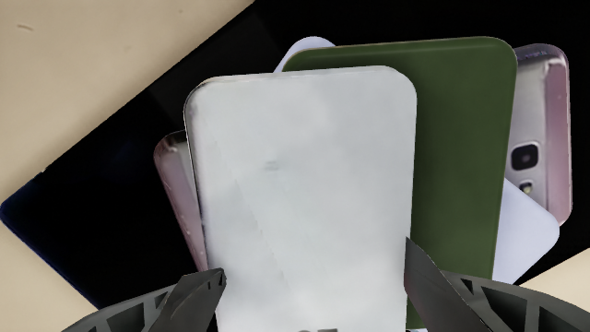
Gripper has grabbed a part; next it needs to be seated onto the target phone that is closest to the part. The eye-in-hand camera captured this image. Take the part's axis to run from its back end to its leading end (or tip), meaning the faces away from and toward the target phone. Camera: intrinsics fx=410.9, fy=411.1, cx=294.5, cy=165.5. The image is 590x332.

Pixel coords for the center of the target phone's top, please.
(397, 208)

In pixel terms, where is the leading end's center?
(307, 253)

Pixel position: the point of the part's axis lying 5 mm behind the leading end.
(308, 263)

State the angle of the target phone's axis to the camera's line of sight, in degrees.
30 deg

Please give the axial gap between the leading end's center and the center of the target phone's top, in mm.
3.0 mm

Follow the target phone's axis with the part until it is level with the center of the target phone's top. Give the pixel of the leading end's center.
(307, 248)

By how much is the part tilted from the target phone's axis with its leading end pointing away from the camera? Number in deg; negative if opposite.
-1

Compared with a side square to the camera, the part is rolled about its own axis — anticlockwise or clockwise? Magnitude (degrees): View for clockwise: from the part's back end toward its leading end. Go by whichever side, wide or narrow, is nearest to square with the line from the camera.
clockwise, 1 deg

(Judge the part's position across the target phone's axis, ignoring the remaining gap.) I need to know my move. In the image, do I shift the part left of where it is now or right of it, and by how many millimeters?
Right of it, 30.2 mm

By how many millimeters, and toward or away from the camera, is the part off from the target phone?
5.6 mm away from the camera.

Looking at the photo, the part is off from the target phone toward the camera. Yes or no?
No

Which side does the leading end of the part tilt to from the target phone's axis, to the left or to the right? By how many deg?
0 deg
